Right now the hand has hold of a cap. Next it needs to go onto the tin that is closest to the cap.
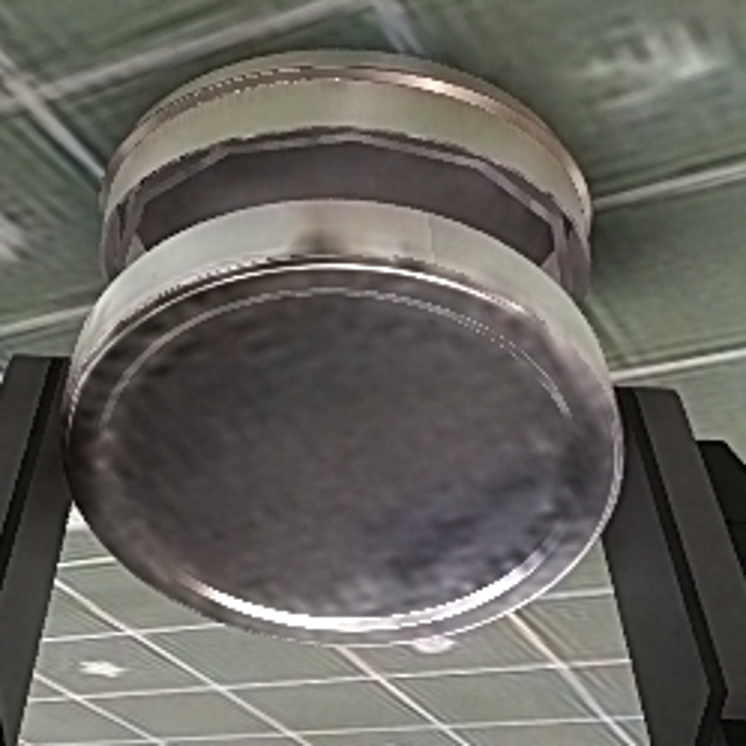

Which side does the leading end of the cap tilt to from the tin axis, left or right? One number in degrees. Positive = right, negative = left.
-1
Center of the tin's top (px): [340, 280]

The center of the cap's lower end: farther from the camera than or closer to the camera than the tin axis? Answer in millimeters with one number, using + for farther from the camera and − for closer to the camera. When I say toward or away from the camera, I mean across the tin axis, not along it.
+5.4
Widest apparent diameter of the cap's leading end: 540 px
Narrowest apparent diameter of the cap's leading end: 387 px

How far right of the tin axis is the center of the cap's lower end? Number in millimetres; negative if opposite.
-0.5
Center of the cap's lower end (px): [335, 412]
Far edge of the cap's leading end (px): [335, 586]
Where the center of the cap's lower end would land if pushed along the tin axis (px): [335, 301]

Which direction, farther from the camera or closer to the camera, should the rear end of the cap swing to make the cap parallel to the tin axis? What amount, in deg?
Farther, 16°
